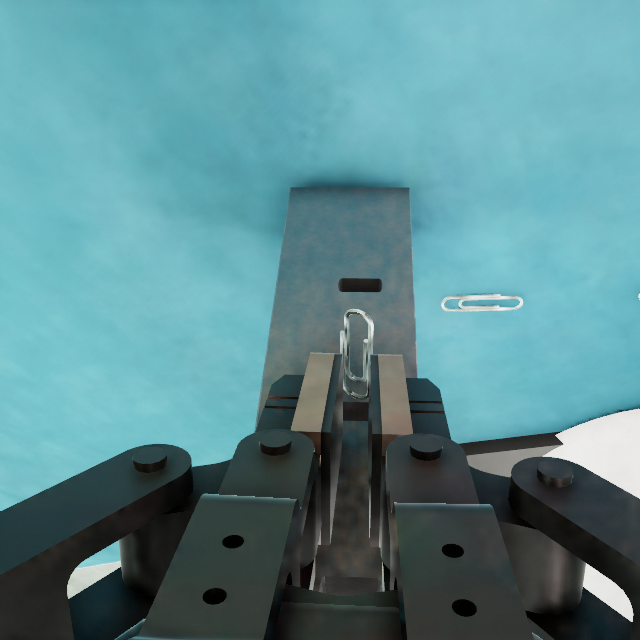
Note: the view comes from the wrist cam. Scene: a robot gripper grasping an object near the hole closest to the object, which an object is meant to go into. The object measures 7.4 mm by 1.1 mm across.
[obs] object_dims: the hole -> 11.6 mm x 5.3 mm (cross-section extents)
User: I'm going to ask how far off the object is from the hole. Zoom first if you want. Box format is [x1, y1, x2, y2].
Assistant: [280, 300, 430, 450]
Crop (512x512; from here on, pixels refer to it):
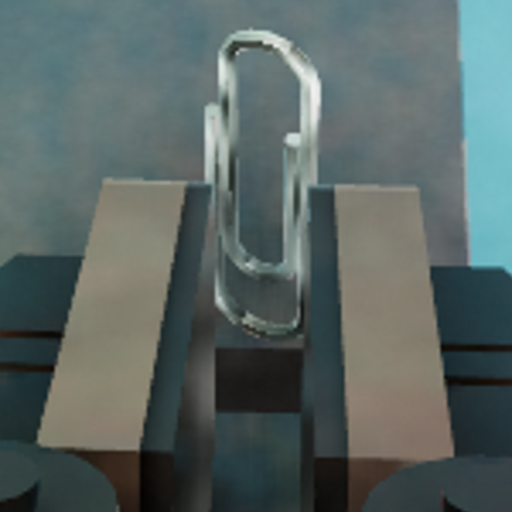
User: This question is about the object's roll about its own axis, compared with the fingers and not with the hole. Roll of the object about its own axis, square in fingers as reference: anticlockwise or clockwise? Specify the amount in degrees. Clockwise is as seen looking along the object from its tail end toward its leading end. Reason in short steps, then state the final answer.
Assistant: Across its leading end, its midline runs from (220, 318) to (301, 349)
Square in the fingers, that would run from (215, 332) to (305, 334)
So it's rolled about 24° clockwise
Final answer: Clockwise, 24 degrees
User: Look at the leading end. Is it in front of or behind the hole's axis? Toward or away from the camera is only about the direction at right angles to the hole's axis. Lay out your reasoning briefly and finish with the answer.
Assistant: Leading end at (260, 333), hole at (260, 380)
Gap along the axis ≈ 2.2 mm
Pushed straight in, it lands at (260, 354)
Its miss has a component of 26.1 px away from the viewer
Scale that way ≈ 12.06 px/mm
Offset = 26.1 / 12.06 = 2.2 mm
Final answer: Behind
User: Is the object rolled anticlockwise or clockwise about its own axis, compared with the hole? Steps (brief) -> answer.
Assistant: Across its leading end, its midline runs from (220, 318) to (301, 349)
Matched to the hole, that would run from (215, 332) to (305, 334)
So it's rolled about 24° clockwise
Final answer: Clockwise
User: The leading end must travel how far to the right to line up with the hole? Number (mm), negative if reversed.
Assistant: 0.0
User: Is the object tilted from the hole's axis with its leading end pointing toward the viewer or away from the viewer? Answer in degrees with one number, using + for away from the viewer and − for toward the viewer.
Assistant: 0
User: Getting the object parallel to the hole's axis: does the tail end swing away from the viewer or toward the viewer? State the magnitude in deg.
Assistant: 0 degrees
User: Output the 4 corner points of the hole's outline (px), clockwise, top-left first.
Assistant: (174, 346), (349, 350), (349, 414), (170, 410)
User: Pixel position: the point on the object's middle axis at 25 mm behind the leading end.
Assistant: (260, 69)
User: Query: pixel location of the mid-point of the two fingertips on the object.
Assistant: (257, 376)
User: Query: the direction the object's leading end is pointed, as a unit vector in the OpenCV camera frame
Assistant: [0.03, 0.70, 0.72]
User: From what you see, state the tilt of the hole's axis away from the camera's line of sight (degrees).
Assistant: 37 degrees
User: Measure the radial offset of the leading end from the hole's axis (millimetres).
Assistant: 2.2 mm
